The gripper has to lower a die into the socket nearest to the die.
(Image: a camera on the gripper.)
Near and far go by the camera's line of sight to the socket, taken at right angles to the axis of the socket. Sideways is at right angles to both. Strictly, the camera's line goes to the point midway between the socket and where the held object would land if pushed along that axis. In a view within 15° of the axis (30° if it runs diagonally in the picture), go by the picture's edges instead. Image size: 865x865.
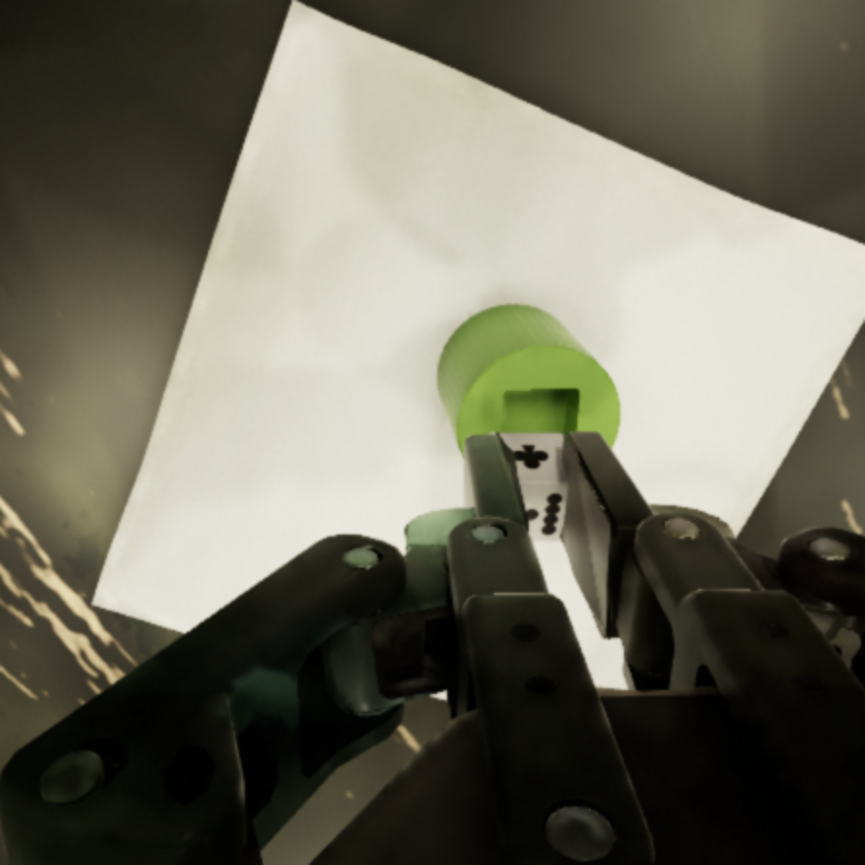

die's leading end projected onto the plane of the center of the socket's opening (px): (502, 426)
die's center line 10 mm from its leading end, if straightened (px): (531, 483)
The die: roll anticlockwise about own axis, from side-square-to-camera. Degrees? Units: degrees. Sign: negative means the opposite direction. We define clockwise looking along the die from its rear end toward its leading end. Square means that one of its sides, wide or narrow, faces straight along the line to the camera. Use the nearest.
-15
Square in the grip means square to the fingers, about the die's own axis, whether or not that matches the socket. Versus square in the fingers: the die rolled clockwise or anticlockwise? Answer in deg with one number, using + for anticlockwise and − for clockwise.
-1
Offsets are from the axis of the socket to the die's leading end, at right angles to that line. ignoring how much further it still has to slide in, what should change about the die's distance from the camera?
make it farther
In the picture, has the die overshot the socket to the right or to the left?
It has overshot to the left.
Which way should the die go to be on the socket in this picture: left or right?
right
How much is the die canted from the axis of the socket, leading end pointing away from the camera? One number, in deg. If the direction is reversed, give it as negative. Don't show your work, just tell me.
-11
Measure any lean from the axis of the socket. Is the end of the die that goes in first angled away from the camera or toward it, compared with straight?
toward
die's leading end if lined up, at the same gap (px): (560, 459)
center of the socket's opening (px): (539, 425)
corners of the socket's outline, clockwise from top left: (504, 390), (580, 387), (574, 458), (500, 462)
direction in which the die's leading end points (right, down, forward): [-0.02, -0.62, 0.79]
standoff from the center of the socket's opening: 17 mm
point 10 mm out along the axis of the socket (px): (551, 444)
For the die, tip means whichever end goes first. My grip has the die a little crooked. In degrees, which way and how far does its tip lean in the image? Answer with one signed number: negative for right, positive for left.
-11°
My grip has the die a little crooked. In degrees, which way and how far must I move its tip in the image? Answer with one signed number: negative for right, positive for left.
11°
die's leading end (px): (520, 460)
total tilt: 16 degrees
